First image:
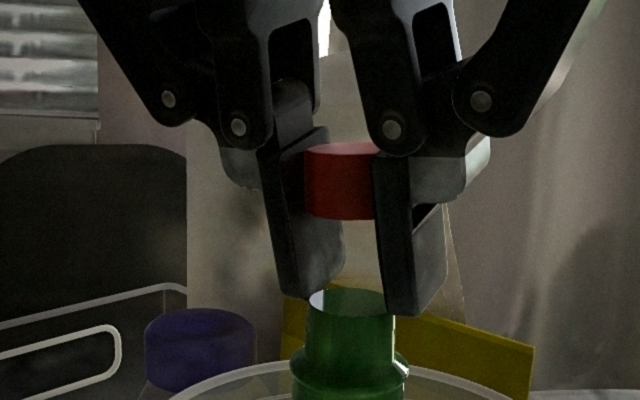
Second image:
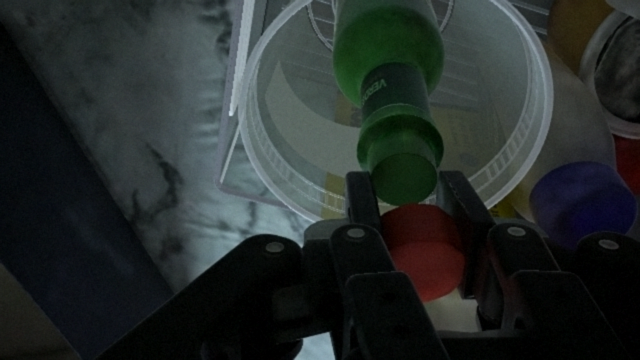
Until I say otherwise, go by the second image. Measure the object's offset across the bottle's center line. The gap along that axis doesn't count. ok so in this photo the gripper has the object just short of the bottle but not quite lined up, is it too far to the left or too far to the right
too far to the right
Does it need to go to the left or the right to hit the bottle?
left
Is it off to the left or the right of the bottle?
right
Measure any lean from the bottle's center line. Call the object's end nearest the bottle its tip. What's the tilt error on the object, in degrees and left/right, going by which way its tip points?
5° left
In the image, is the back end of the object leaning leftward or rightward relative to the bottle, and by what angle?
Rightward, 5°
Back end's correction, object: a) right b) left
b
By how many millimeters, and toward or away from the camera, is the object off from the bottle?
3.0 mm away from the camera.
